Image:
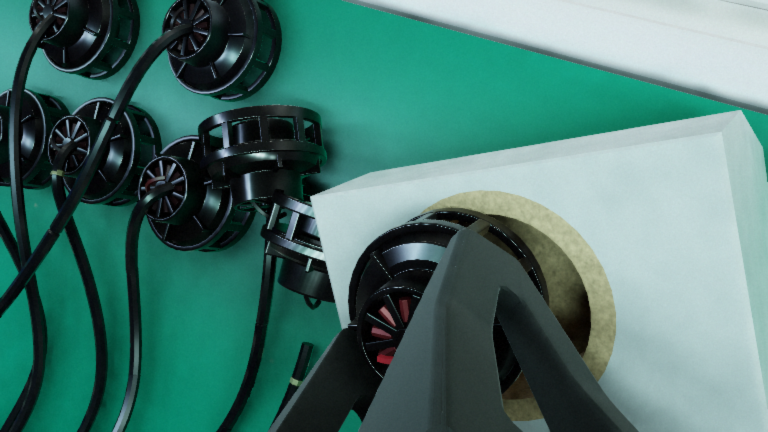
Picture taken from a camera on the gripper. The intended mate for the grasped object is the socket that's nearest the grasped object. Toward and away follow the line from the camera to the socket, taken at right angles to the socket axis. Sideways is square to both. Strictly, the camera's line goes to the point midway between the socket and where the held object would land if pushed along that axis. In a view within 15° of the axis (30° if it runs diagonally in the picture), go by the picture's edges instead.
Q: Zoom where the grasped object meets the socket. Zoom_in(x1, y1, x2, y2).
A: zoom_in(270, 42, 660, 432)
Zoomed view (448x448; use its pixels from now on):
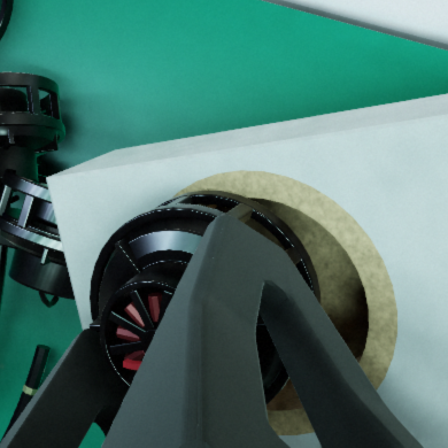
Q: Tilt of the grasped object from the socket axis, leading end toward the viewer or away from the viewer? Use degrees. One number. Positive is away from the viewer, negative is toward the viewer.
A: 0
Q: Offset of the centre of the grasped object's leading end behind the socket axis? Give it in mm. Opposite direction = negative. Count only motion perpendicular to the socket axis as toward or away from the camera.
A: 3.6
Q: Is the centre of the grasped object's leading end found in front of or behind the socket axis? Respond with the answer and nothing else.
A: Behind
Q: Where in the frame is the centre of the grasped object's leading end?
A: (219, 291)
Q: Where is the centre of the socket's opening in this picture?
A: (257, 306)
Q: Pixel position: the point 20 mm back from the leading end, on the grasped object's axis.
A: (172, 330)
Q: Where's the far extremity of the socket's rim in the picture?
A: (186, 365)
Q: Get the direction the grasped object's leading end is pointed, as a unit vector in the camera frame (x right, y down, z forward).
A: [0.46, -0.24, 0.85]
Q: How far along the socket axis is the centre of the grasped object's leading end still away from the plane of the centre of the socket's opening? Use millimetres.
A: 0.7 mm
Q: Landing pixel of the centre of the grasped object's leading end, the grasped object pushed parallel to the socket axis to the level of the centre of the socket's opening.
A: (221, 290)
